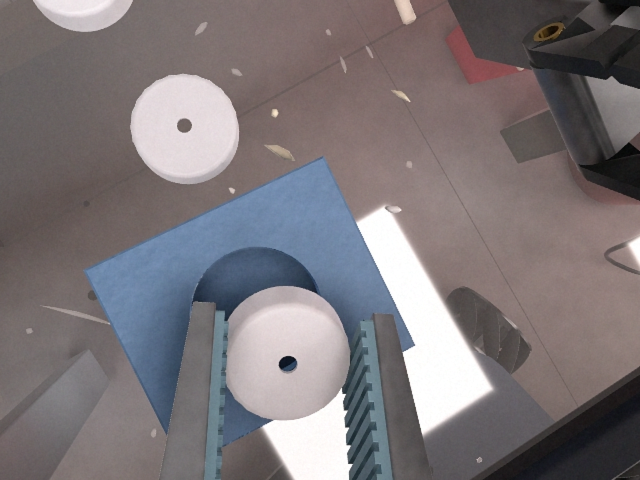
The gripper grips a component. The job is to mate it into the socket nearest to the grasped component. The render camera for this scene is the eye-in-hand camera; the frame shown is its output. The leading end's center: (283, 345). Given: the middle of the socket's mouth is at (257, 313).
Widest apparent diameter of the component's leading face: 124 px
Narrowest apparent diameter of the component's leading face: 114 px
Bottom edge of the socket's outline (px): (257, 380)
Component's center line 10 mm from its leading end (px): (287, 361)
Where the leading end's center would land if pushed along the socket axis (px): (280, 339)

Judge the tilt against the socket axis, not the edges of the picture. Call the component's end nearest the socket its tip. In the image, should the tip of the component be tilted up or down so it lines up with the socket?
down

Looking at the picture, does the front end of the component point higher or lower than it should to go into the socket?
higher
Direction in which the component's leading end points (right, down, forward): [-0.14, -0.23, 0.96]

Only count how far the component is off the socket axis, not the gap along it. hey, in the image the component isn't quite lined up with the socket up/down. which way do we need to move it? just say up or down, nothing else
up

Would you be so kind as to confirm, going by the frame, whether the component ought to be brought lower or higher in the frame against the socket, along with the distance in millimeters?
Higher, 7 mm

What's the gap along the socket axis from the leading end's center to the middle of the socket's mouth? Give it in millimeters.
Unclear when looking along the axis: probably 3 to 21 mm. A look from the side would help.

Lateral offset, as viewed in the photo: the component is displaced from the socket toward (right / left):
Right

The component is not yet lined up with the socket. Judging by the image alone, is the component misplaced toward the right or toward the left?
Toward the right
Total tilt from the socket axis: 14°
